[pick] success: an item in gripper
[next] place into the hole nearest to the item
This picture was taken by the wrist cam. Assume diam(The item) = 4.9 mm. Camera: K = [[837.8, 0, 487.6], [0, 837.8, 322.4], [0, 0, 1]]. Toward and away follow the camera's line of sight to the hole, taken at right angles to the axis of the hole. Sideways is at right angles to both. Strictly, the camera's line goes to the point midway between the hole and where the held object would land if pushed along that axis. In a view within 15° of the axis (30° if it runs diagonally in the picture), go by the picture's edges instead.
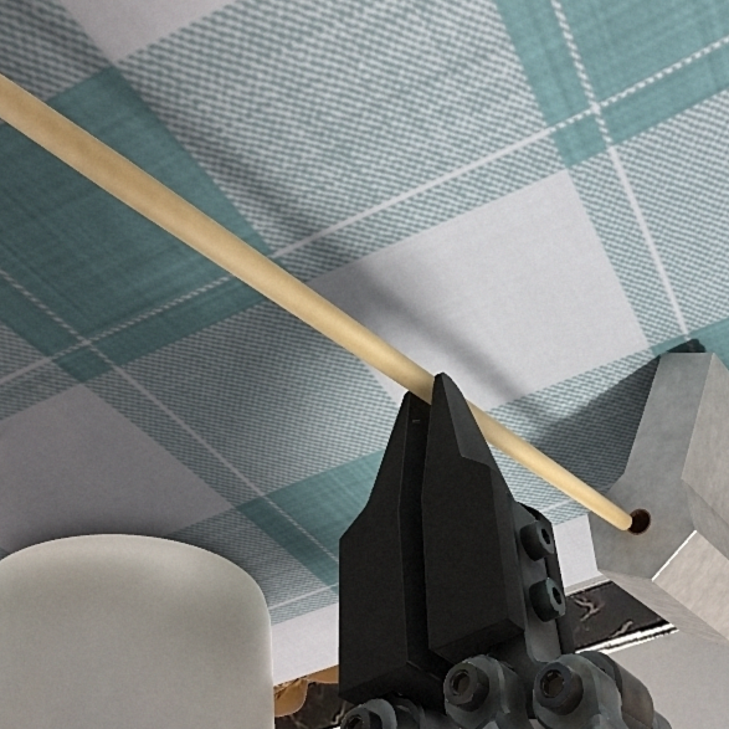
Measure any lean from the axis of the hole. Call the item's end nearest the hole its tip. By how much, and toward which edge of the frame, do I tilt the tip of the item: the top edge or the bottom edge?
2° toward the bottom edge

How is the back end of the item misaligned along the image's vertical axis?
Tilted down

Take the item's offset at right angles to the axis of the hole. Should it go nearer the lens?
Yes

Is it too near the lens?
No

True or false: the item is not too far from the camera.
False

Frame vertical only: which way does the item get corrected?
Toward the top

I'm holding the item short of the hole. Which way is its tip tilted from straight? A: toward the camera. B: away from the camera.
B

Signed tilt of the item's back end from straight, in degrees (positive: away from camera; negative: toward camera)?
-11°
